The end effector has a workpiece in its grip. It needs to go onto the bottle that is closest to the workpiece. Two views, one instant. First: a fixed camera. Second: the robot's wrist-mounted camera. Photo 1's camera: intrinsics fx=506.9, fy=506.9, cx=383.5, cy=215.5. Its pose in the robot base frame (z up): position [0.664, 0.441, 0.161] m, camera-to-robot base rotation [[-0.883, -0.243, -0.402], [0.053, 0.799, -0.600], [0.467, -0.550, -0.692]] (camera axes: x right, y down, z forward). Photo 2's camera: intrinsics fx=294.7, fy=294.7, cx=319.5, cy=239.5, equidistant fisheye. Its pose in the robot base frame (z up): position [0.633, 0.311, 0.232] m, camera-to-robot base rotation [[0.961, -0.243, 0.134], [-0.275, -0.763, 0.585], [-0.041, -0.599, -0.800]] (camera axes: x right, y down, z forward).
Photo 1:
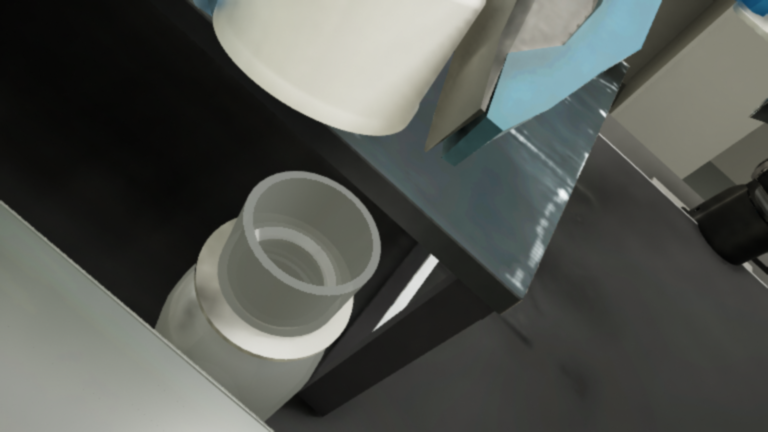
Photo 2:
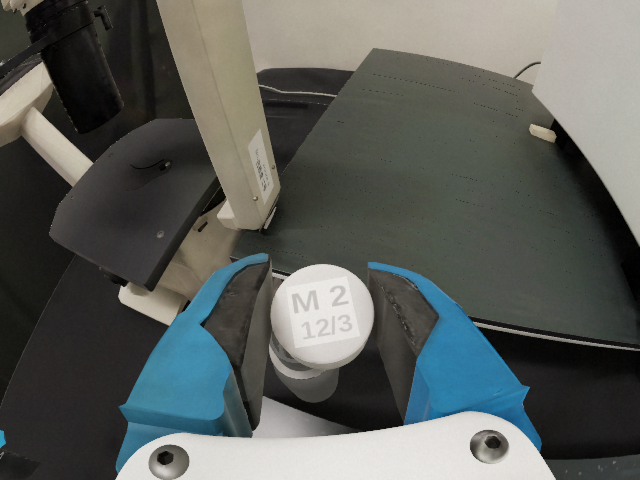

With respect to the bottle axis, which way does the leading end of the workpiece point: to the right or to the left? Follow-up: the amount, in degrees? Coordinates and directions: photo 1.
0°
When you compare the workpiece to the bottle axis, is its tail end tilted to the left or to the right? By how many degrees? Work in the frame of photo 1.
0°
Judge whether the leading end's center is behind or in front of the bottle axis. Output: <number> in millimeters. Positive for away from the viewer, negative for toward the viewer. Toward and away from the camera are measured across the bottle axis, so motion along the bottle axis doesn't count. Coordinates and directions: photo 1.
6
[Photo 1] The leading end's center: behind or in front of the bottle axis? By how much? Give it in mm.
Behind, 6 mm
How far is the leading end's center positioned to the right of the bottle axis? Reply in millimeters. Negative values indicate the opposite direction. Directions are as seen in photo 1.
-17
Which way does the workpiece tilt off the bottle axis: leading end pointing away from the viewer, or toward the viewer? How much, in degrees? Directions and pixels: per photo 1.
Toward, 9°
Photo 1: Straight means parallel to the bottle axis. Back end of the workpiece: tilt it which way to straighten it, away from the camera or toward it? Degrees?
Toward the camera, 9°
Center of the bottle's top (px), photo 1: x=316, y=229
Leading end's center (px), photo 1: x=320, y=61
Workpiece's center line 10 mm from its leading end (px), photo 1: x=344, y=16
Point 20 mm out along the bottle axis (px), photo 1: x=351, y=178
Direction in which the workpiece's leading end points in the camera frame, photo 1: [-0.50, 0.65, 0.57]
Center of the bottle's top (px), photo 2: x=297, y=334
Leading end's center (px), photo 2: x=324, y=325
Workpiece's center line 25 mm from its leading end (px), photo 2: x=322, y=312
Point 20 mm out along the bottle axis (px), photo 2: x=293, y=322
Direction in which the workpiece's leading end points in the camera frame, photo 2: [0.05, 0.46, 0.88]
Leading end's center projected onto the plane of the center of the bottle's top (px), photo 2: x=326, y=346
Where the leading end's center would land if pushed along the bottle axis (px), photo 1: x=263, y=175
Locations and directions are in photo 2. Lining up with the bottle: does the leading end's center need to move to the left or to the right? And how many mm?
Left, 15 mm
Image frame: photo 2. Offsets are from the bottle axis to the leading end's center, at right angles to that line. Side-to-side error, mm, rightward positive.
15 mm
